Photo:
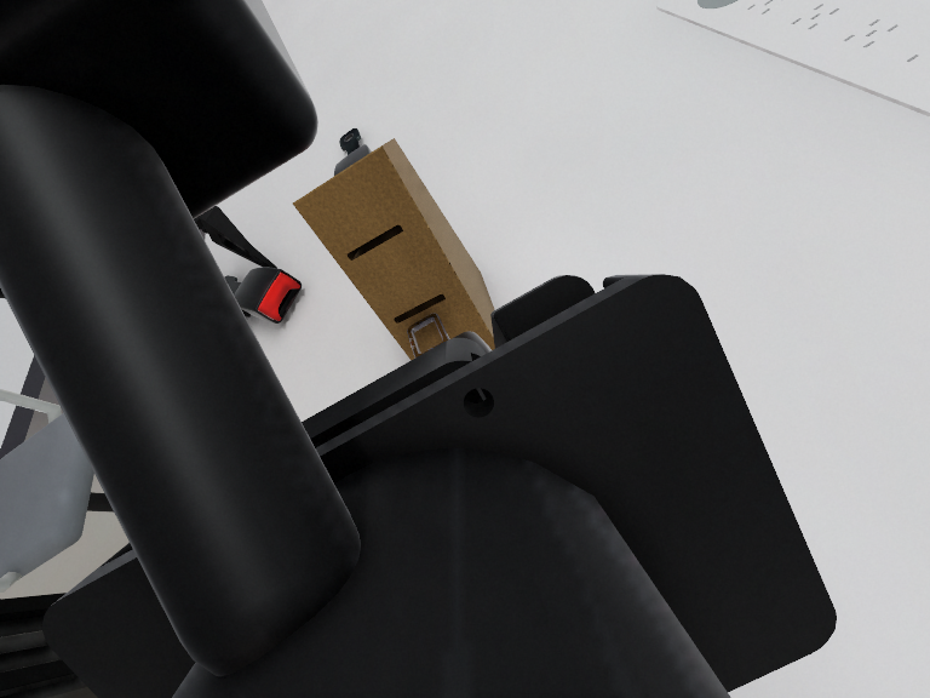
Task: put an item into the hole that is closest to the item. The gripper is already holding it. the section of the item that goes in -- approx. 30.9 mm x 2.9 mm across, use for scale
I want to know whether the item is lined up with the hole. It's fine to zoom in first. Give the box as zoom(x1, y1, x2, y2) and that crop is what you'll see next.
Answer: zoom(360, 240, 490, 370)
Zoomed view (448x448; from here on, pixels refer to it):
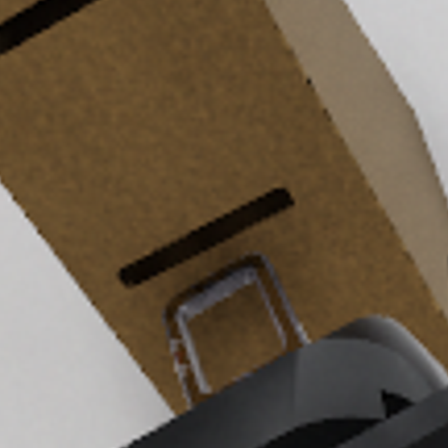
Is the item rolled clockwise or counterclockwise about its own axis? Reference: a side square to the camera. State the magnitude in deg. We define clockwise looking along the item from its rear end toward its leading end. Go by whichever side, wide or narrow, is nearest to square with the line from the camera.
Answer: Counterclockwise, 11°
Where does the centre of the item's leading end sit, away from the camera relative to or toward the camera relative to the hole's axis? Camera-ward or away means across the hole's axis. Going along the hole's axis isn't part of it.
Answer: Away
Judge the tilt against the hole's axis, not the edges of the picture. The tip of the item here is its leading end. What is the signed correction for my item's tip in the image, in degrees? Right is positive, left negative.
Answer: 15°
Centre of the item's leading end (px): [212, 279]
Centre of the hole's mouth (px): [203, 238]
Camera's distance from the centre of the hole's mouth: 21.0 cm
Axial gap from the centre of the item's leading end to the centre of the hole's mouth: 1.5 mm
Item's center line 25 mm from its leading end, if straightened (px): [201, 363]
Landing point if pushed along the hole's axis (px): [212, 275]
